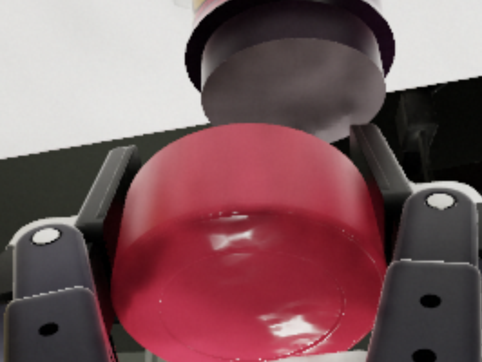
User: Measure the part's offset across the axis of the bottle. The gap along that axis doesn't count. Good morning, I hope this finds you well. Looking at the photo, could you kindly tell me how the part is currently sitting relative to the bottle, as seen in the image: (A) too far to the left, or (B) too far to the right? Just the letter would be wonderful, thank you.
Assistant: A
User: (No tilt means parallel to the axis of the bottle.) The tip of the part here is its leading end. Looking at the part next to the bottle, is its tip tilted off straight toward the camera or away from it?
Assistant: Its tip is tilted off away from the camera.
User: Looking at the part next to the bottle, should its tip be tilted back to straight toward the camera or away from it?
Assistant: Its tip should be tilted back toward the camera.
